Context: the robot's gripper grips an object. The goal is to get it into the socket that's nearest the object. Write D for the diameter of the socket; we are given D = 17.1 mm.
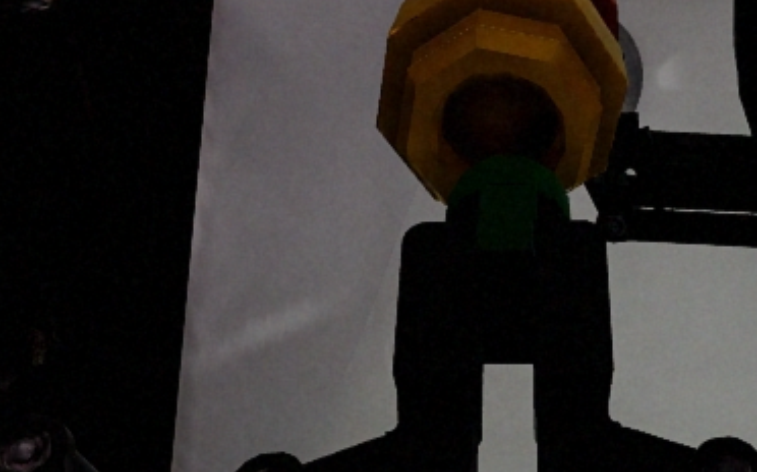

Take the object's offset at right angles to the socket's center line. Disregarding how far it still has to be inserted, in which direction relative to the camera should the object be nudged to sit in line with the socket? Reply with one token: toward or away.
toward
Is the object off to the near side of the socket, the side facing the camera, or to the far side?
far
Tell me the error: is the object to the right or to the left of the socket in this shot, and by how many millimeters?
To the right, 2.3 millimeters
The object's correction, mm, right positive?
-2.3 mm
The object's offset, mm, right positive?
2.3 mm
